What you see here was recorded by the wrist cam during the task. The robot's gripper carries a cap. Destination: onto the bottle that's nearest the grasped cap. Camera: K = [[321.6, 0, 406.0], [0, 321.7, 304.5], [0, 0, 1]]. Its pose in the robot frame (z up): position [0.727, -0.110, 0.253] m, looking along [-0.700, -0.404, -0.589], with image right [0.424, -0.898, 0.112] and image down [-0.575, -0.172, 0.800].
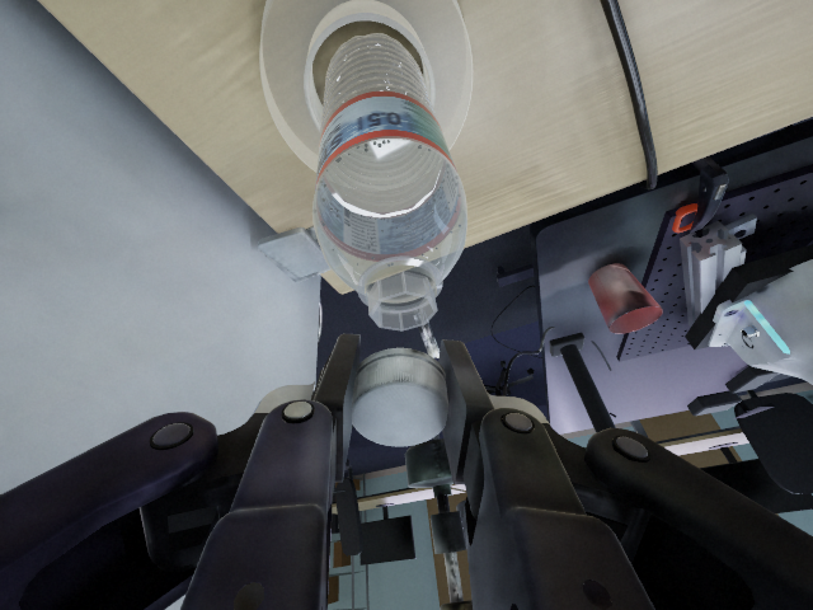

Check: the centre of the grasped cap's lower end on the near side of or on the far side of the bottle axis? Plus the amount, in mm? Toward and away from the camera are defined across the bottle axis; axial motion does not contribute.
Far side, 3 mm
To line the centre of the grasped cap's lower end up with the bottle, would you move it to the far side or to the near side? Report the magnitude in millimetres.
Near side, 3 mm
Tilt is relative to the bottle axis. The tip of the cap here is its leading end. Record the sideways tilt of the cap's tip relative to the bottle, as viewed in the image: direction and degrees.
Right, 4°
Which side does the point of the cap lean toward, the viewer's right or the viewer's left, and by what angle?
The viewer's right, 4°
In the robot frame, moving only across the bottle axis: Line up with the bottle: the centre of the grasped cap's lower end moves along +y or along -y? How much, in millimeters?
-y, 2 mm
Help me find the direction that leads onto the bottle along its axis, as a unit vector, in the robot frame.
[0.00, 0.00, -1.00]
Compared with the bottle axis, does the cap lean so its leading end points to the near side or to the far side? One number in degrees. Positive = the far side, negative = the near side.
22
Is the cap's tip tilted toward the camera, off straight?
No.
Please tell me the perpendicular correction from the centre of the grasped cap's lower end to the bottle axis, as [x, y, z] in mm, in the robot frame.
[4.2, -2.1, 0.0]
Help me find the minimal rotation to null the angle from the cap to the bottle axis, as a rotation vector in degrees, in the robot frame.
[14, -17, 0]
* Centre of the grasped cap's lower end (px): (399, 384)
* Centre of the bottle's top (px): (403, 312)
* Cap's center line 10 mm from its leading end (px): (399, 411)
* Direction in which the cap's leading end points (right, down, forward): [-0.02, -0.53, 0.85]
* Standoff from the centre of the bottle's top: 24 mm
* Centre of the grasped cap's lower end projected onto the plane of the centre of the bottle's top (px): (393, 318)
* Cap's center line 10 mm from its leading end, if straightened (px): (403, 417)
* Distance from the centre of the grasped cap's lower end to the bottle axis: 5 mm
